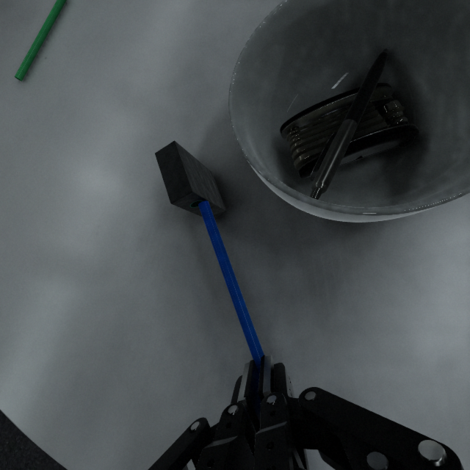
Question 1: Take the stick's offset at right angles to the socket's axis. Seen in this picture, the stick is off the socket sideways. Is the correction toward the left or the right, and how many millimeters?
Toward the left, 5.0 mm
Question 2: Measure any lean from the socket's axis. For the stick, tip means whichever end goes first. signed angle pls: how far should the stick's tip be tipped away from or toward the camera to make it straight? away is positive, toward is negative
+4°
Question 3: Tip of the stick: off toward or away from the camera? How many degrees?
Toward, 4°
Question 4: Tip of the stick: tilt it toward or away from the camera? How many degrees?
Away, 4°
